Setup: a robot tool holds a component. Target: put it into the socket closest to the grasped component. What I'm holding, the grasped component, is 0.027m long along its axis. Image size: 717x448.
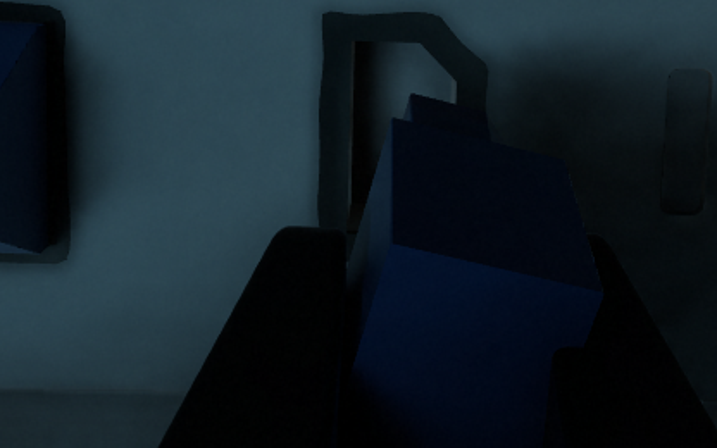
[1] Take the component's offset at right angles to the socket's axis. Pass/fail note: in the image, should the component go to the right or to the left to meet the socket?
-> To the left
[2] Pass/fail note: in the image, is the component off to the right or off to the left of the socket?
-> Off to the right
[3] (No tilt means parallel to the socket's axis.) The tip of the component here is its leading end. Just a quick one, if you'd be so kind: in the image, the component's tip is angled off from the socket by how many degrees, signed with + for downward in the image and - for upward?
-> -13°
